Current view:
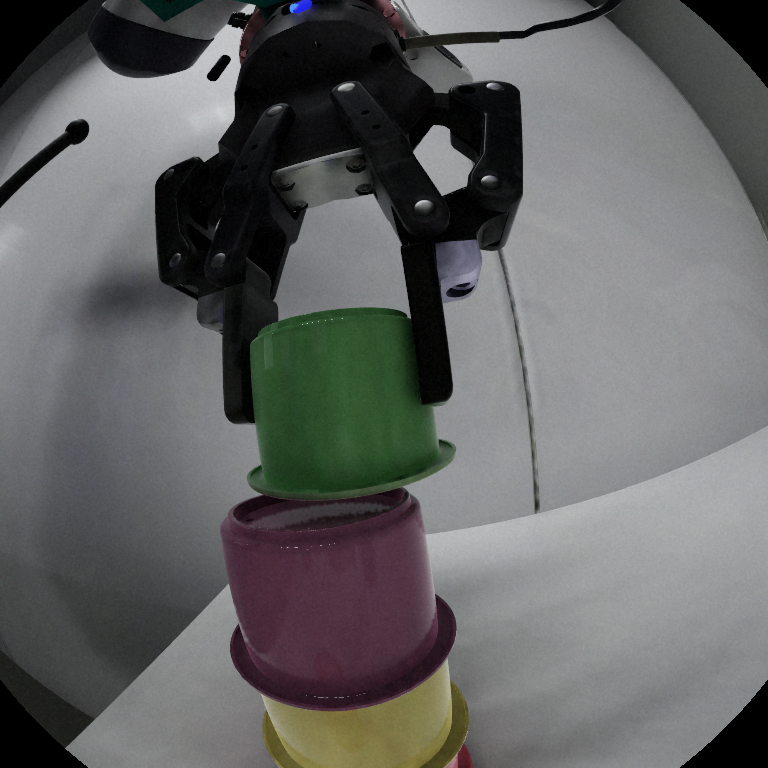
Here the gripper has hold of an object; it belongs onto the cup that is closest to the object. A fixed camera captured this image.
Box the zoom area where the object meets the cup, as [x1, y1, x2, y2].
[100, 170, 500, 570]
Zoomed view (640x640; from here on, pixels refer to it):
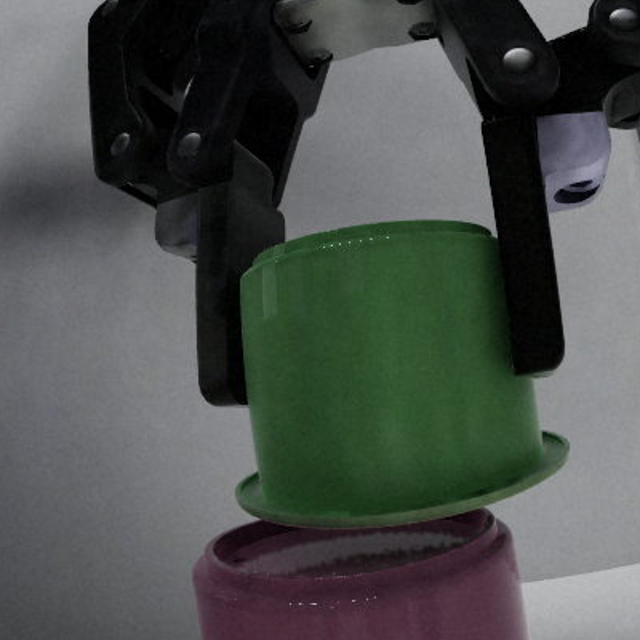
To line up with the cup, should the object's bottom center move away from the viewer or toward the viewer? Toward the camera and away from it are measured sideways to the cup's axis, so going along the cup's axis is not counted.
toward
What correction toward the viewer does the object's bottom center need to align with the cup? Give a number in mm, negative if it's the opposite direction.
10.5
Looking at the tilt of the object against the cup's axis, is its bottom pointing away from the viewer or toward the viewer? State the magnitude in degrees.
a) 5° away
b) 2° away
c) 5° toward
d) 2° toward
a
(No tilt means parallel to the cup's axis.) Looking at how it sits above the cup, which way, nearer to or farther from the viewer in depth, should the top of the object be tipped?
Away from the viewer
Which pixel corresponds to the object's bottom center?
(403, 474)
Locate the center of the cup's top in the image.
(348, 529)
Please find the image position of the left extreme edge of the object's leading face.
(241, 495)
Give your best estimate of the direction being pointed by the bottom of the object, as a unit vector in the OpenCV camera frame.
[0.13, 0.99, 0.01]
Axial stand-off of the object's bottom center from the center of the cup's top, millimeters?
5.7 mm
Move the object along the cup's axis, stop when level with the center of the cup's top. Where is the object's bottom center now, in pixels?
(407, 507)
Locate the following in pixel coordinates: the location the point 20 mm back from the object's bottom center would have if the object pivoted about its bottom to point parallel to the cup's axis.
(389, 353)
